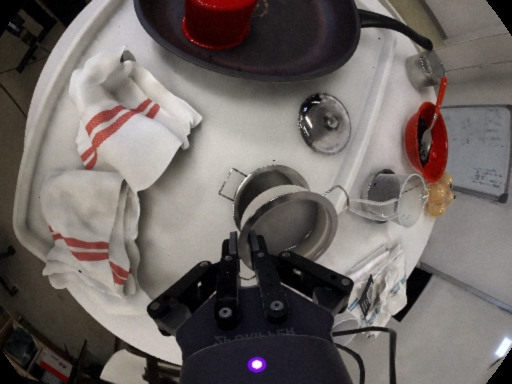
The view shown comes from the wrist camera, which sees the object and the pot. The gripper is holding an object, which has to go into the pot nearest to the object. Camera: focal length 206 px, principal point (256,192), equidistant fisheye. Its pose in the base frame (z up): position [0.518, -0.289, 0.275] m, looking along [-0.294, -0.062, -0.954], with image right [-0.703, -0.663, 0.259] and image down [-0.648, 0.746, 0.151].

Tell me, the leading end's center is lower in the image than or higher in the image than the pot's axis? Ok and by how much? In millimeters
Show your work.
Leading end at (281,221), pot at (275,207)
Gap along the axis ≈ 28.8 mm
Pushed straight in, it lands at (272,214)
Its miss has a component of 6.7 px toward the bottom of the picture
Scale that way ≈ 0.84 px/mm
Offset = 6.7 / 0.84 = 8.0 mm
=> Lower, 8.0 mm

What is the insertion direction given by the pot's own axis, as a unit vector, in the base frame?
[0.00, 0.00, -1.00]

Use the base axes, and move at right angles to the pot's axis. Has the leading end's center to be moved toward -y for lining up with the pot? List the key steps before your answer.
Move to the right ≈ 4.1 mm, along [-0.73, -0.69, 0.00]
Move toward the bottom of the picture ≈ -7.9 mm, along [-0.69, 0.73, 0.00]
y: 4.1 × -0.69 + -7.9 × 0.73 = -8.6 mm
=> Yes

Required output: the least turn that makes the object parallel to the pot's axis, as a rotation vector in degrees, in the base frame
[14, 11, 0]

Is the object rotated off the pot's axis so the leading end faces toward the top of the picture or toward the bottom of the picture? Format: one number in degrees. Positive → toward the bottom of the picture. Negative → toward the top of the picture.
-17

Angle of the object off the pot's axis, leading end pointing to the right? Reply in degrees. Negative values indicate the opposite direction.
2

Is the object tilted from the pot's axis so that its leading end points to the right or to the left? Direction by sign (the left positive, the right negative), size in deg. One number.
-2

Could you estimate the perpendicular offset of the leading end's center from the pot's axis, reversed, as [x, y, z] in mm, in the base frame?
[2.5, -8.6, 0.0]

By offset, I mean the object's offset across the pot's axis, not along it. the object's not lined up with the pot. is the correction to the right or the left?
to the right

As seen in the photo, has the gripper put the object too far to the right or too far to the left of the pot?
It has put it too far to the left.
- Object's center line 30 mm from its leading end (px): (291,240)
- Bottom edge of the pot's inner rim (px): (274,242)
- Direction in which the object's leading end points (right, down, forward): [-0.22, -0.44, 0.87]
